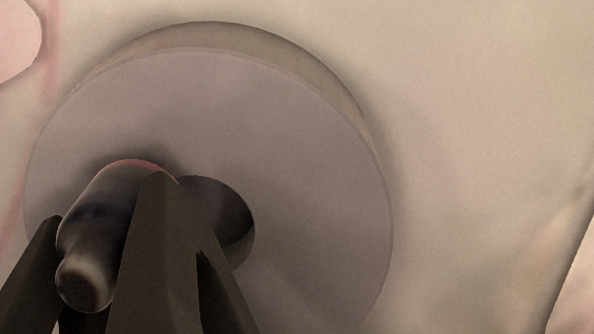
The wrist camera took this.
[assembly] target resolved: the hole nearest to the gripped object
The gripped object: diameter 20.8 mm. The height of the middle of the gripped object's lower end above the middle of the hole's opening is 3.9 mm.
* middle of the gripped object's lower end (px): [137, 209]
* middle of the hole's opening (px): [196, 228]
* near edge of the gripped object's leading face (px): [154, 162]
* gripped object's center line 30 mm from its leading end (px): [84, 284]
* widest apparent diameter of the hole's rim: 117 px
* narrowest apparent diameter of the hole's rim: 102 px
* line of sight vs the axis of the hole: 29°
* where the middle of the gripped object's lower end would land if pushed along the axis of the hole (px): [141, 200]
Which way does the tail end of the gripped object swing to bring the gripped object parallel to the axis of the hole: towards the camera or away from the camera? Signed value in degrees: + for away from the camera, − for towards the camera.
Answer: 2
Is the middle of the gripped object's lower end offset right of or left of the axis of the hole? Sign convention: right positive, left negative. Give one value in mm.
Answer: -12.1
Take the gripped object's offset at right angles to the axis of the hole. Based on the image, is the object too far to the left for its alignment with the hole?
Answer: Yes
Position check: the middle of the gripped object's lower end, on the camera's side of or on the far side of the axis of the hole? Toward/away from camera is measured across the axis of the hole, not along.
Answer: camera's side
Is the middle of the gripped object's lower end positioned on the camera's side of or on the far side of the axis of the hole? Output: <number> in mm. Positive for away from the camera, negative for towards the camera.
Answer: -1.4
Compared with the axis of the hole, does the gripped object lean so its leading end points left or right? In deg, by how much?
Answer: right, 5°
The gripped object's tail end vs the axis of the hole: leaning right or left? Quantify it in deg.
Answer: left, 5°
